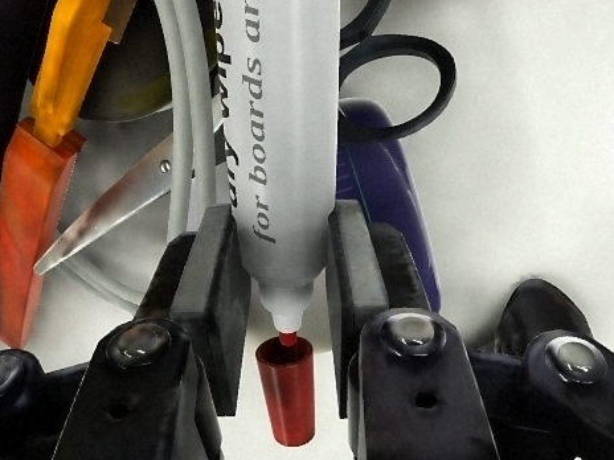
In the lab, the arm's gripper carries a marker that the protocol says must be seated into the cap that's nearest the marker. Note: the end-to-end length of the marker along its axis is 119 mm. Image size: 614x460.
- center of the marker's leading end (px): x=288, y=342
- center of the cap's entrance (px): x=284, y=349
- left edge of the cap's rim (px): x=259, y=352
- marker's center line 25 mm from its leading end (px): x=285, y=256
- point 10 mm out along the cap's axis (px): x=280, y=315
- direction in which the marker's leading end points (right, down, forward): [0.01, 0.77, 0.64]
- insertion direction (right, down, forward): [0.08, 0.90, 0.42]
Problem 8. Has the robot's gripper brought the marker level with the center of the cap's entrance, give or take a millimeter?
no
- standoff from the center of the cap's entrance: 6.7 mm
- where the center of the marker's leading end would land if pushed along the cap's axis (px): x=291, y=365
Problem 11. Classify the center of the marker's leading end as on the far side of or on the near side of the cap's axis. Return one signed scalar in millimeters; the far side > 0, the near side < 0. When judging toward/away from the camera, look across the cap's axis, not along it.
-7.4
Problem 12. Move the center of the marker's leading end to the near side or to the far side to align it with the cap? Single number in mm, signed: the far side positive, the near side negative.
7.4
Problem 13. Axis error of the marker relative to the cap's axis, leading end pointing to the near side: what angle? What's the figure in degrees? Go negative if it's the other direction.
-15
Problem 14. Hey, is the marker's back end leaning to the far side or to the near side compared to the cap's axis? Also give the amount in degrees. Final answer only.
15° to the near side
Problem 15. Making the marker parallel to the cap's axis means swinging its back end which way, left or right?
left
